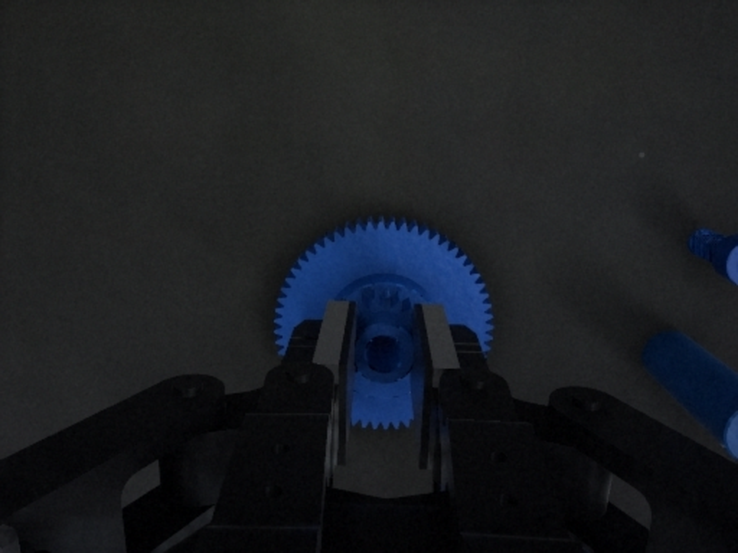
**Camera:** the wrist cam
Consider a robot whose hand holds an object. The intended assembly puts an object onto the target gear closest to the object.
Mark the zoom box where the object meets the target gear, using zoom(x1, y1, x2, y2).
zoom(250, 190, 530, 470)
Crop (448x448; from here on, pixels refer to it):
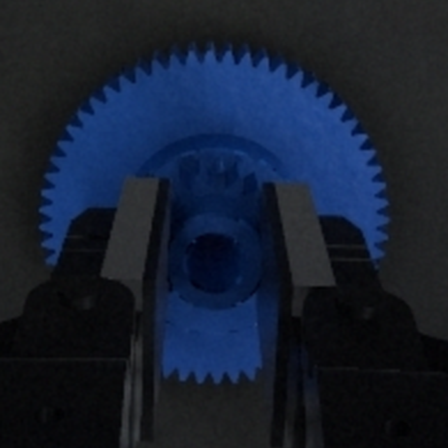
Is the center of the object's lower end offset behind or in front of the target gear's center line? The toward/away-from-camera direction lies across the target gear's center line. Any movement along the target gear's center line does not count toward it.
In front
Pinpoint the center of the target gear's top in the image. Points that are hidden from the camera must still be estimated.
(214, 244)
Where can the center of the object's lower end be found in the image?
(212, 221)
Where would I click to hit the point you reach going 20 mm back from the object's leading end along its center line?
(214, 262)
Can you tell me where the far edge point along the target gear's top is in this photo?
(216, 335)
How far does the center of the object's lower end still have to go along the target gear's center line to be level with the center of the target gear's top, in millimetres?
1.5 mm
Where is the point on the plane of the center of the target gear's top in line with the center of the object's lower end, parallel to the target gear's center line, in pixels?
(212, 218)
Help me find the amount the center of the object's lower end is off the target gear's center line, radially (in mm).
4.5 mm
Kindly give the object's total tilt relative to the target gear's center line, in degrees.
1 degree
